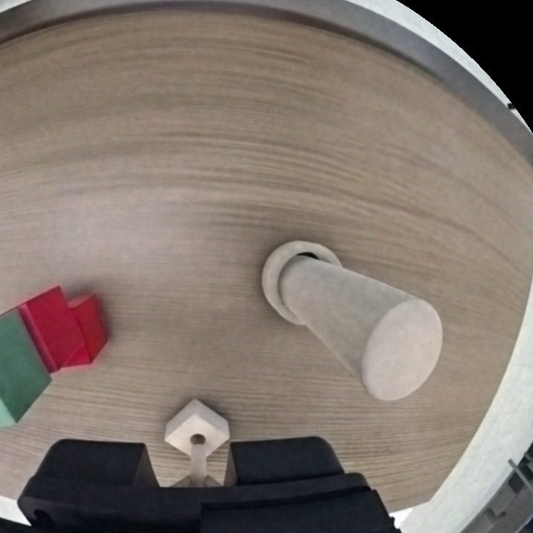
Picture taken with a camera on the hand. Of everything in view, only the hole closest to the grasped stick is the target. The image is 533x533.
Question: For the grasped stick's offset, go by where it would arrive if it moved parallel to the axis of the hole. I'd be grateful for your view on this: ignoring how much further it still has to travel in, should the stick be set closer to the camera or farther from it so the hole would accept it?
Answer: closer
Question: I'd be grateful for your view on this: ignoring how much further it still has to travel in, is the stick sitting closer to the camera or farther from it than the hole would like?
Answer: farther
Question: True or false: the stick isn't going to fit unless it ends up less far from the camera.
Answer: True
